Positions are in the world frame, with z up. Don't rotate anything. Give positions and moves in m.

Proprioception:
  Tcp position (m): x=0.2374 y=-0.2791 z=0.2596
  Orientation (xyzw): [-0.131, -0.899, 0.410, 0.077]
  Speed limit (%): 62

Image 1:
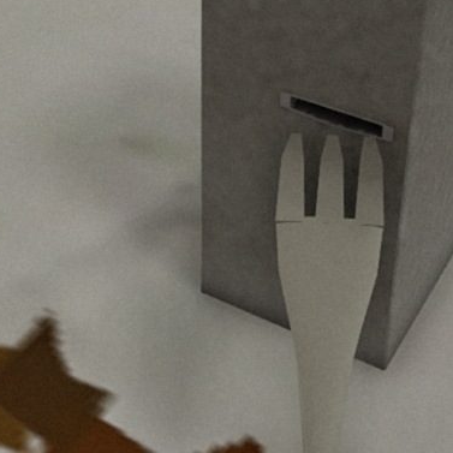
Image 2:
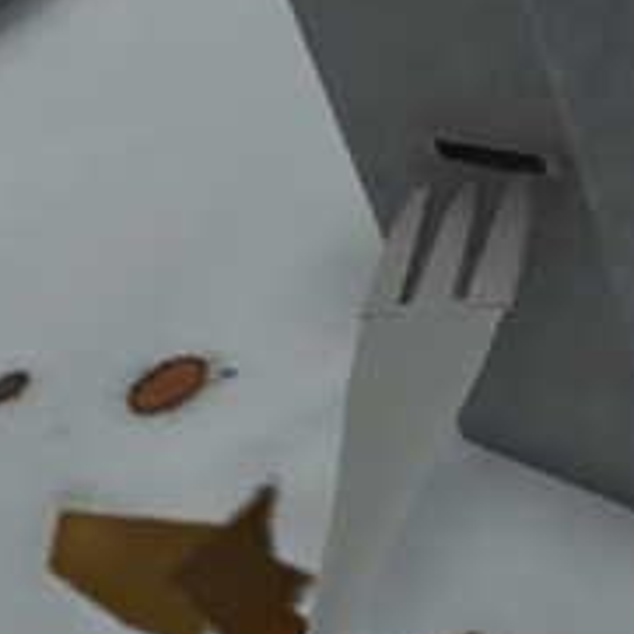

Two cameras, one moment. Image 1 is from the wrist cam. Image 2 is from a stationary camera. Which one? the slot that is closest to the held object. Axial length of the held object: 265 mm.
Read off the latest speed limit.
62%
